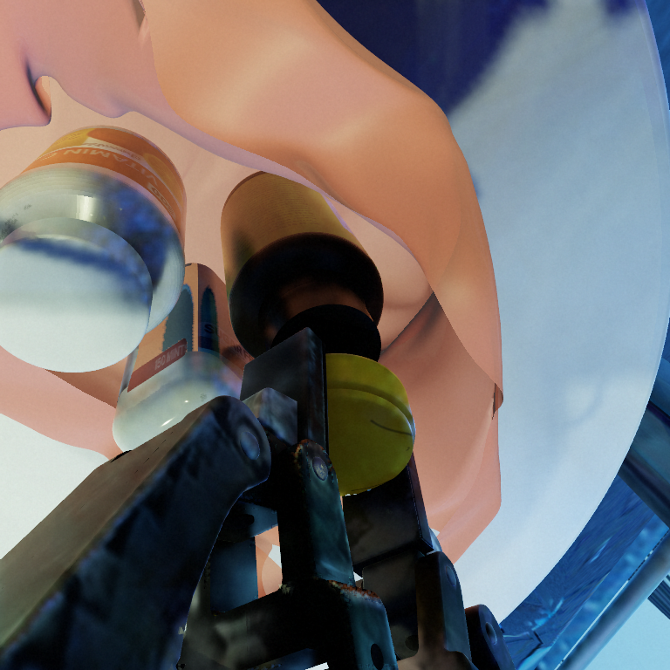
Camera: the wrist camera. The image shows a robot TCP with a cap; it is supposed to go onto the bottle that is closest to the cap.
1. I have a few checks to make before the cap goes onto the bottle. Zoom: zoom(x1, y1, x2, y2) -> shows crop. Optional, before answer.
zoom(210, 270, 480, 540)
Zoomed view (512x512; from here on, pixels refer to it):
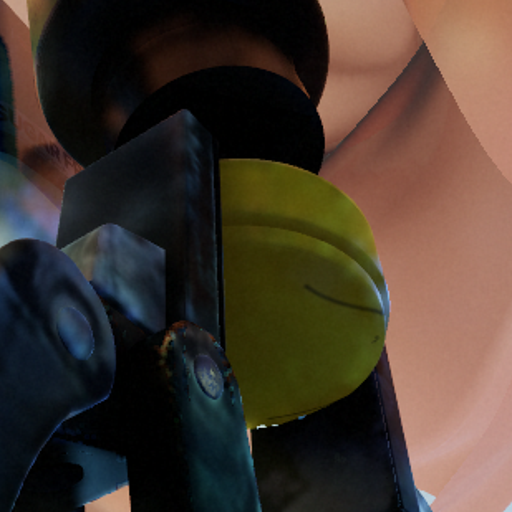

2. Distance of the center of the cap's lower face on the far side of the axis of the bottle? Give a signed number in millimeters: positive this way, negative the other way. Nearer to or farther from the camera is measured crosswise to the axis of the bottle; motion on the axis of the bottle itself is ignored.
12

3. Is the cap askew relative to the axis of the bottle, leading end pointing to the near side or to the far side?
Near side

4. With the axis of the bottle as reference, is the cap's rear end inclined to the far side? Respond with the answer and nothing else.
Yes

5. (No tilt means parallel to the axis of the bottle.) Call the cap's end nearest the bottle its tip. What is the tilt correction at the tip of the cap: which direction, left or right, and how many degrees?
Left, 12°

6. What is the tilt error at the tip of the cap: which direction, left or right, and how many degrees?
Right, 12°

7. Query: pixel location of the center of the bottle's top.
(220, 160)

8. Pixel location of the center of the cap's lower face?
(236, 264)

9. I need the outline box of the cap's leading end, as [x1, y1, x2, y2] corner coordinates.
[97, 159, 375, 352]

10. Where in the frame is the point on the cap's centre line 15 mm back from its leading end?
(239, 347)

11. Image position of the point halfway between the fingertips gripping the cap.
(232, 243)

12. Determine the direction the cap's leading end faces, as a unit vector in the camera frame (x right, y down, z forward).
[-0.03, -0.62, 0.79]

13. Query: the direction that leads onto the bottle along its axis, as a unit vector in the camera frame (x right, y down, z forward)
[-0.23, -0.53, 0.82]

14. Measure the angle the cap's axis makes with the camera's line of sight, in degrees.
47°

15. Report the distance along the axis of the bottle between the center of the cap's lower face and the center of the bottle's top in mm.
9 mm

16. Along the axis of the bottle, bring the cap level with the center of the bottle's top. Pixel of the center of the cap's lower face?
(223, 225)

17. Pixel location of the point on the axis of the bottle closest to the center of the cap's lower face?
(234, 197)

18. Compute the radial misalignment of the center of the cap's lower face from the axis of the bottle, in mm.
12 mm
